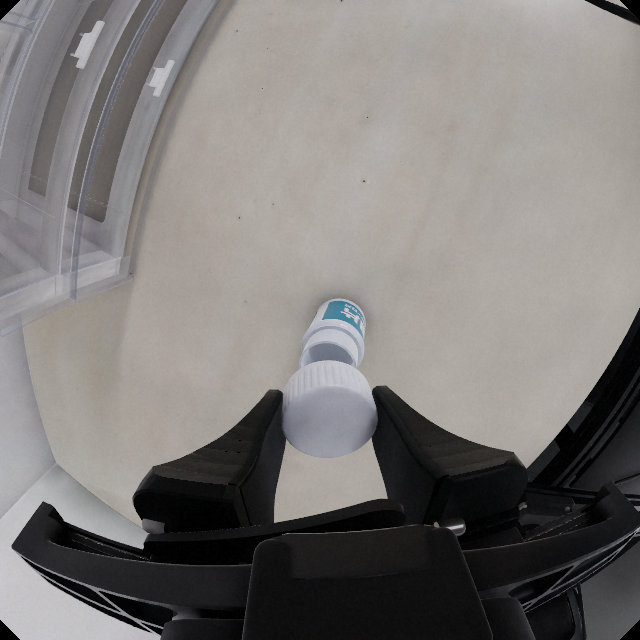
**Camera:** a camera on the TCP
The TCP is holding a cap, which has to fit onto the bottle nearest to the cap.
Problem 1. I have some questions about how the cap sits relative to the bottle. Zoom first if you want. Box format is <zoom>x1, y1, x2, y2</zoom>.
<zoom>250, 260, 440, 450</zoom>
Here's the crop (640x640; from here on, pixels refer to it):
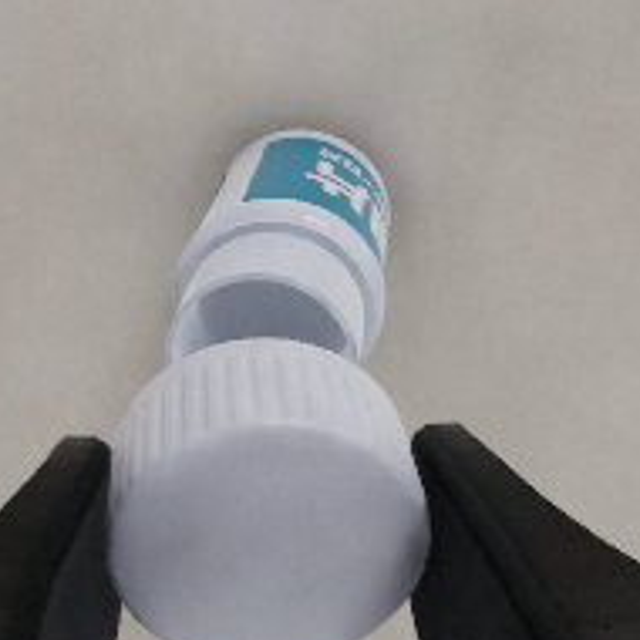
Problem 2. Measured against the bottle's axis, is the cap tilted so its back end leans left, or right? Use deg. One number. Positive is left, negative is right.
-11
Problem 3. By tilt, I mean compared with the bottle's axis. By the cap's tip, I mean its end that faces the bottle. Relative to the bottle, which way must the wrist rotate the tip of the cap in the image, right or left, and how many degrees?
Right, 11 degrees
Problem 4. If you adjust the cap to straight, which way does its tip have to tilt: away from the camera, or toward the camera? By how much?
Toward the camera, 3 degrees
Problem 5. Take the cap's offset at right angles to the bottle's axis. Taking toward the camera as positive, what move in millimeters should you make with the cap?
-7.5 mm
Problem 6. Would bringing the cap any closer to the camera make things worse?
Yes
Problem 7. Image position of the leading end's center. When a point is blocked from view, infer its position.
[259, 465]
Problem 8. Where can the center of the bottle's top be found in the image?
[261, 362]
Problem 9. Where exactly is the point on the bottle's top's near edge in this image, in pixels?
[283, 275]
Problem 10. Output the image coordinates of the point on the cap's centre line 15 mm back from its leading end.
[268, 541]
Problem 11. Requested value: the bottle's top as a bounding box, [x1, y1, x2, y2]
[165, 273, 359, 443]
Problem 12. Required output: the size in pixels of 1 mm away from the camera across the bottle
5.5
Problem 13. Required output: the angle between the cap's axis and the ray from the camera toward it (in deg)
35 degrees
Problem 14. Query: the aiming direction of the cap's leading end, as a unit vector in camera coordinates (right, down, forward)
[-0.05, -0.34, 0.94]
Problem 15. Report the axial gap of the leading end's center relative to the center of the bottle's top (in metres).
0.0374 m
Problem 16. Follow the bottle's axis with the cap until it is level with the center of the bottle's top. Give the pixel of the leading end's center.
[292, 326]
